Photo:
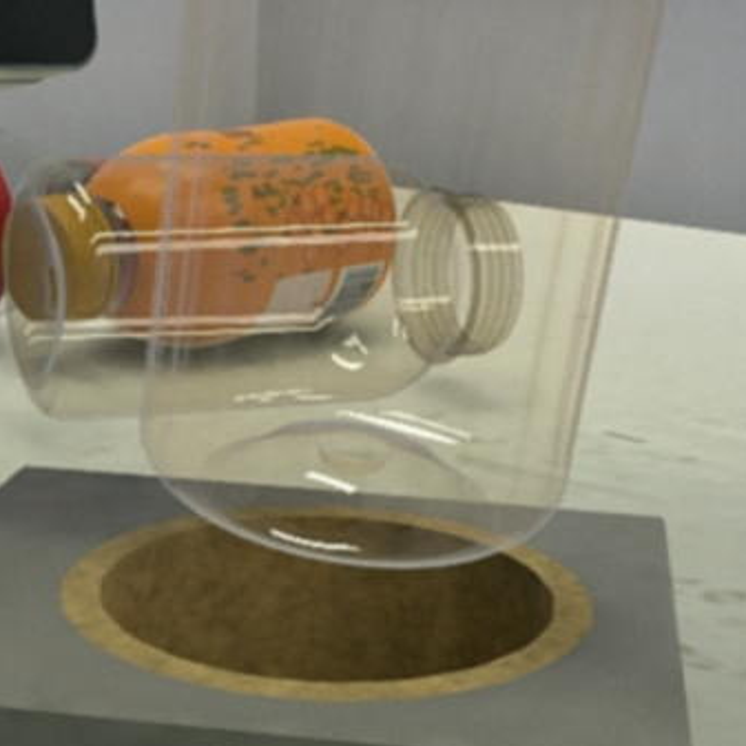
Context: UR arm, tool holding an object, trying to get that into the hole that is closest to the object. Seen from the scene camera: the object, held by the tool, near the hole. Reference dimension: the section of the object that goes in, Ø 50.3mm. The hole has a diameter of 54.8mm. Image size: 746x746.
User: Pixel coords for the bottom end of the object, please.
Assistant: (346, 492)
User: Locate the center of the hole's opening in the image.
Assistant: (327, 588)
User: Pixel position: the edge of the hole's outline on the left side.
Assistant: (101, 580)
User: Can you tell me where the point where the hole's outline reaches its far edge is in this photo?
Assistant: (331, 516)
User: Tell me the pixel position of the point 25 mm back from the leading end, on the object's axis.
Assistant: (378, 292)
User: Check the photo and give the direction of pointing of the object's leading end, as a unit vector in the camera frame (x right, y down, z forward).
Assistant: [-0.14, 0.93, 0.35]
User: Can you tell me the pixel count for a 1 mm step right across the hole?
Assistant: 8.2
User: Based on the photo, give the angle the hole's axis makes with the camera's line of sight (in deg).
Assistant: 69
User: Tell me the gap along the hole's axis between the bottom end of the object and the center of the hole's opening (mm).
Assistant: 12.9
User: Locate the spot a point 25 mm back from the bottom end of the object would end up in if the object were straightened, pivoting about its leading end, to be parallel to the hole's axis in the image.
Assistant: (355, 285)
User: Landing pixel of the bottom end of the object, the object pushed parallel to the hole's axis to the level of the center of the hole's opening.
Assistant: (342, 593)
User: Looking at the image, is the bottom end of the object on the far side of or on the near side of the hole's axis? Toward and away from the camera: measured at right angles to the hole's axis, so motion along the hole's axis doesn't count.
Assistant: Near side
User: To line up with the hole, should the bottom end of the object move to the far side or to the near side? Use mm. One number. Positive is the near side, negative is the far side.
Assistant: -1.5
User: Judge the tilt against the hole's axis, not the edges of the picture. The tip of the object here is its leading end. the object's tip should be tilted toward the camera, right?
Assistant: yes
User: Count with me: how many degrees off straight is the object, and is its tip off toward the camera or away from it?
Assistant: 6 degrees, away from the camera.
